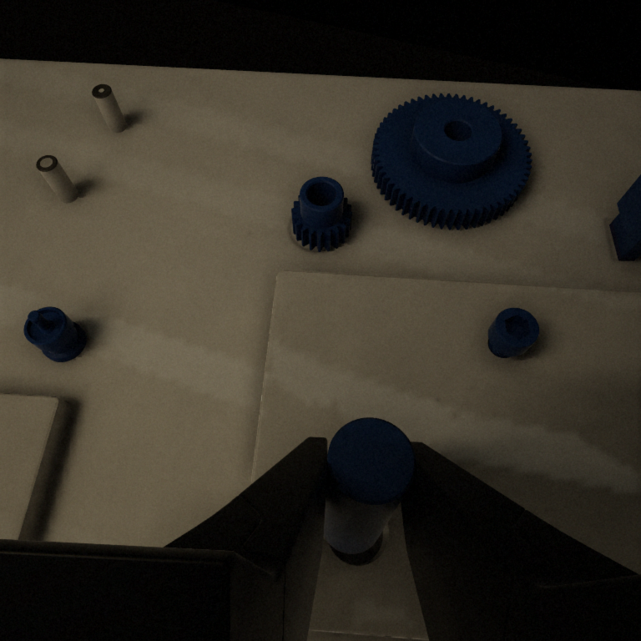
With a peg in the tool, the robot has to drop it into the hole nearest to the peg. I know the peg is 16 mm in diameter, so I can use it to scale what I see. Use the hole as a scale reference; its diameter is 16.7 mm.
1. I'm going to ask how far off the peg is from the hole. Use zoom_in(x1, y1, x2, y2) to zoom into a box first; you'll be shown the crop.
zoom_in(270, 450, 450, 630)
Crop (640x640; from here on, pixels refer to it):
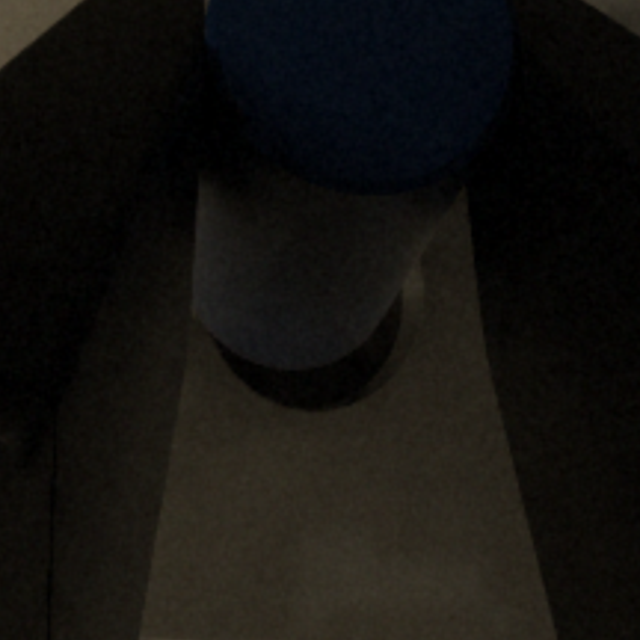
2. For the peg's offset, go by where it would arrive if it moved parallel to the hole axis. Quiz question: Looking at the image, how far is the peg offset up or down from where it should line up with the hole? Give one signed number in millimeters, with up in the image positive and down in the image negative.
+2.0 mm
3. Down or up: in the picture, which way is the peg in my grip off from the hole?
up
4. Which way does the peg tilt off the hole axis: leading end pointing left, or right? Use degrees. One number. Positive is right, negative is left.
-2
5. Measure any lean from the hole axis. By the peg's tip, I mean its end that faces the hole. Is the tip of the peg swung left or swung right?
It's swung left.
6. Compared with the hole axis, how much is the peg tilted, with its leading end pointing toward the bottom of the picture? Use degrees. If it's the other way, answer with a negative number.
9
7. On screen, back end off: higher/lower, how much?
Higher, 9°
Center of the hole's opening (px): [312, 288]
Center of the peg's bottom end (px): [288, 252]
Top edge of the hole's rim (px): [309, 172]
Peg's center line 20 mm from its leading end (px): [312, 180]
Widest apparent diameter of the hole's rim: 236 px
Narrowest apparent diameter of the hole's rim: 216 px
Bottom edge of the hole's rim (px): [316, 410]
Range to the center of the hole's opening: 15.2 cm
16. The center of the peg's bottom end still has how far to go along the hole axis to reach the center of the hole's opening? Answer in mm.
Can't tell exactly from nearly end-on: probably 2 to 18 mm. A side view would settle it.
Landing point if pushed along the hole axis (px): [281, 260]
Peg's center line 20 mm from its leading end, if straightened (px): [304, 230]
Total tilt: 9°
